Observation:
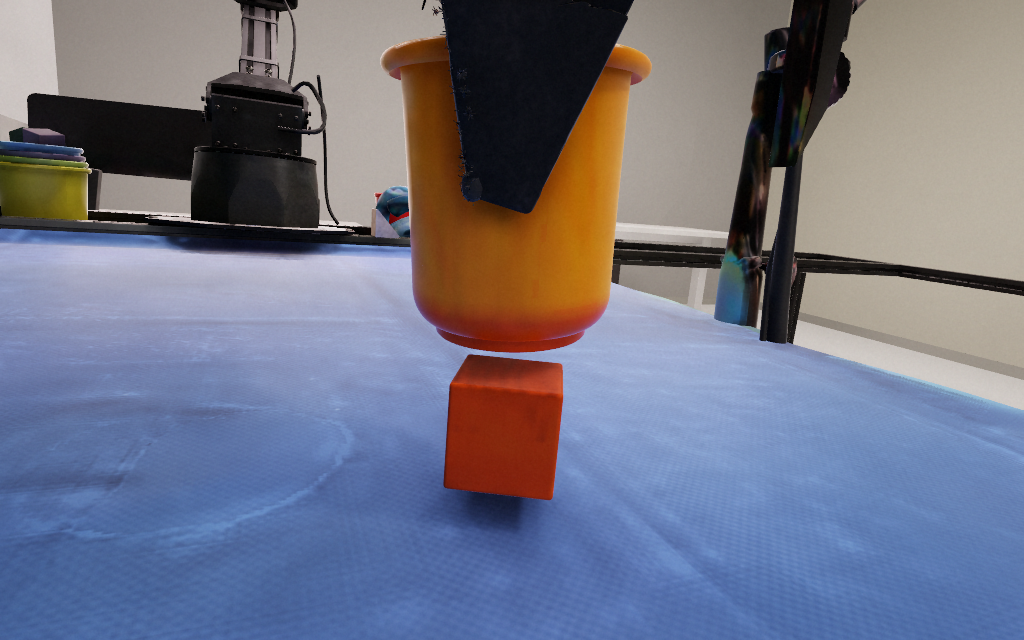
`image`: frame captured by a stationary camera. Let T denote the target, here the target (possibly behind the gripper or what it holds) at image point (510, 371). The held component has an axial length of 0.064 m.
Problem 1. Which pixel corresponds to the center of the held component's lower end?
[510, 328]
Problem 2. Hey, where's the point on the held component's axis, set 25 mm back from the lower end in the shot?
[512, 231]
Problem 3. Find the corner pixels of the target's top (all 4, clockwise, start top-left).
[466, 352], [563, 362], [564, 395], [447, 383]
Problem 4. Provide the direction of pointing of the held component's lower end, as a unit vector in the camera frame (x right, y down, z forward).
[-0.02, 0.96, 0.28]
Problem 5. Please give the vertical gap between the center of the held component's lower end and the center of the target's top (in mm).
7.1 mm
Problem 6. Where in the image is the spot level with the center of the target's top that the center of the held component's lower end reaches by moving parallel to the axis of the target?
[508, 355]
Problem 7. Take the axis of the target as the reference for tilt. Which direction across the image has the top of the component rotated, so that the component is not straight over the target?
Left
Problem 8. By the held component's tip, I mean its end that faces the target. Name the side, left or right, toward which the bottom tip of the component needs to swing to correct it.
left
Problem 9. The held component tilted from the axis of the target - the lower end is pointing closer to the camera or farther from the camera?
farther
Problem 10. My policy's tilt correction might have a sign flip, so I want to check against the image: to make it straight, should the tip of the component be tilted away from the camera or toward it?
The tip should be tilted toward the camera.
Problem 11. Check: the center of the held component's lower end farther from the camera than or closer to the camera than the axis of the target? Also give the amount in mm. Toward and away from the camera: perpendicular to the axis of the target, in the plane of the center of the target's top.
farther, 14.6 mm
